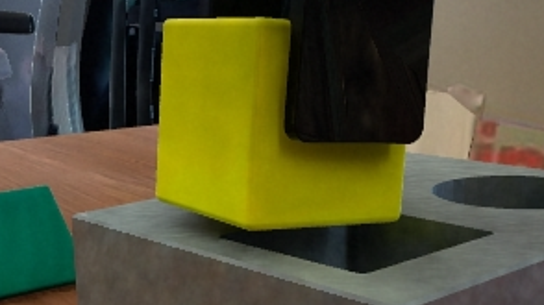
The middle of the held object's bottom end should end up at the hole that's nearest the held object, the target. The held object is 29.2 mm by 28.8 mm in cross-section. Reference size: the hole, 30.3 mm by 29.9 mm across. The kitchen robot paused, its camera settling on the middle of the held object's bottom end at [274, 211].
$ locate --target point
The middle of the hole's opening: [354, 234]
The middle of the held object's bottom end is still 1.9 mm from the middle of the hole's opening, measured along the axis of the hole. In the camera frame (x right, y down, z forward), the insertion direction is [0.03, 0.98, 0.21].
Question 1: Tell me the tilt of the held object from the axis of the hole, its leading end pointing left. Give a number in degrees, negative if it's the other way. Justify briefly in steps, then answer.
Leading end at [274, 211]
20 mm back along its center line: [281, 86]
If it were straight, that would be at [271, 87]
The difference has a component of 10.2 px right
At about 6.36 px/mm, that's 10.2 / 6.36 = 1.6 mm
Its rear end leans asin(1.6 / 20) = 5° that way, so its leading end points left
Answer: 5
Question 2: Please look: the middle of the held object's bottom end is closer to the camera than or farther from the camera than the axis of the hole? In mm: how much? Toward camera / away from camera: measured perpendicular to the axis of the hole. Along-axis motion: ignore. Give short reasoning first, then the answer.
Leading end at [274, 211], hole at [354, 234]
Gap along the axis ≈ 1.9 mm
Pushed straight in, it lands at [274, 223]
Its miss has a component of 12.8 px farther from the camera
Scale that way ≈ 1.55 px/mm
Offset = 12.8 / 1.55 = 8.3 mm
Answer: farther, 8.3 mm
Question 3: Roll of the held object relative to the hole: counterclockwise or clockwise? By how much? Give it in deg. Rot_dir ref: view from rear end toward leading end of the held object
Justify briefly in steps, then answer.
Across its leading end, its midline runs from [196, 215] to [345, 208]
Matched to the hole, that would run from [204, 217] to [336, 206]
So it's rolled about 9° clockwise
Answer: clockwise, 9 deg
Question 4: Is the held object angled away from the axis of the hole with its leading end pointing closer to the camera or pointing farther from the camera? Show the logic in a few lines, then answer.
If it were straight, the held object would be seen about 77° from end-on
It's seen about 81° from end-on
Its rear end leans 81 - 77 = 4° farther from the camera, so its leading end points closer to the camera
Answer: closer
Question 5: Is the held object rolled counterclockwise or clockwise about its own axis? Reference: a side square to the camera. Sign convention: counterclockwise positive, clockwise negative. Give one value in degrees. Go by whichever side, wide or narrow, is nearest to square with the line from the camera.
35
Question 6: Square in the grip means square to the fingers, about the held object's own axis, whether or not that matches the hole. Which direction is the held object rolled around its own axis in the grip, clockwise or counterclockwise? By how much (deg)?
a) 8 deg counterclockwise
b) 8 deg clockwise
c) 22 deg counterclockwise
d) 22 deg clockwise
a
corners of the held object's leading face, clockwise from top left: [153, 201], [295, 195], [402, 222], [247, 232]
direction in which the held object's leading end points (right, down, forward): [-0.05, 0.99, 0.15]
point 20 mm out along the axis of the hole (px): [353, 103]
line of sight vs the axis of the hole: 76 deg
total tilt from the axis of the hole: 6 deg
